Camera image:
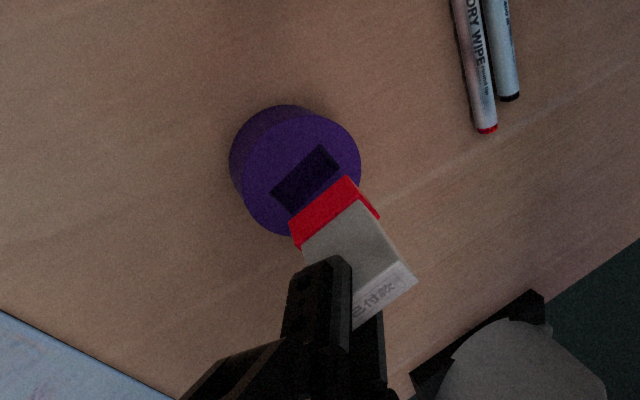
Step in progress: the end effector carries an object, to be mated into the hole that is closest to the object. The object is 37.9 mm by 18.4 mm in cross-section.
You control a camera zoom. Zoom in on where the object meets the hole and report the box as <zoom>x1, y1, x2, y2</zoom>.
<zoom>190, 90, 490, 390</zoom>
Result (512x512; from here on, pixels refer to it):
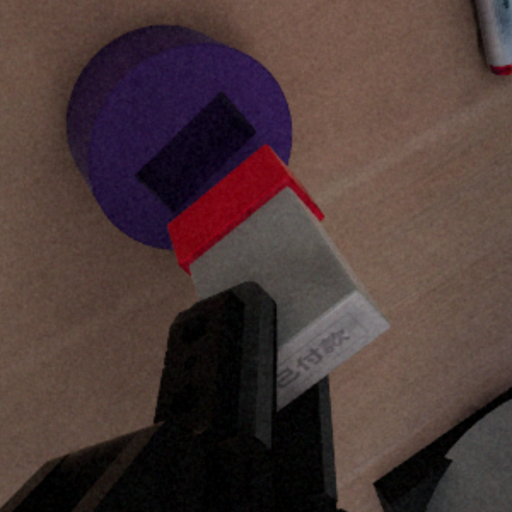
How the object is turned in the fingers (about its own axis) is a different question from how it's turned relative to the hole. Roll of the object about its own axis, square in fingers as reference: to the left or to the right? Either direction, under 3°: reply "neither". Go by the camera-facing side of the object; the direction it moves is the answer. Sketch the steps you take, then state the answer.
Across its leading end, its midline runs from (185, 242) to (283, 162)
Square in the fingers, that would run from (184, 241) to (284, 163)
So it's rolled about 1° to the left
So: neither
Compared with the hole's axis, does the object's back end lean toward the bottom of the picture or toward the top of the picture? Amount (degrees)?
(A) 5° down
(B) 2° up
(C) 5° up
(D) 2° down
A
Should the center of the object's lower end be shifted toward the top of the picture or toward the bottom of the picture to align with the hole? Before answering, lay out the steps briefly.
Leading end at (233, 203), hole at (197, 153)
Gap along the axis ≈ 34.9 mm
Pushed straight in, it lands at (192, 163)
Its miss has a component of 9.1 px toward the bottom of the picture
Scale that way ≈ 2.74 px/mm
Offset = 9.1 / 2.74 = 3.3 mm
So: Up
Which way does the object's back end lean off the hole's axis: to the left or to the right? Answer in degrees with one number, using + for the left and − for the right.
10
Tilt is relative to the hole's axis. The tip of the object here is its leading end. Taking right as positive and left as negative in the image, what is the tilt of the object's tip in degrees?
10°
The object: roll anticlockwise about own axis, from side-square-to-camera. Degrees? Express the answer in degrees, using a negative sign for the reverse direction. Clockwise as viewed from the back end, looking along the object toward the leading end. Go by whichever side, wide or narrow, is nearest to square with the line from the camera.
16
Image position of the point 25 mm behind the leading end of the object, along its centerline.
(256, 249)
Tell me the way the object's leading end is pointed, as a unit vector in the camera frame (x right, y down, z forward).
[-0.22, -0.47, 0.85]
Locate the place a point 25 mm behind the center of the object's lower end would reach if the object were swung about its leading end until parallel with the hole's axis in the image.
(272, 240)
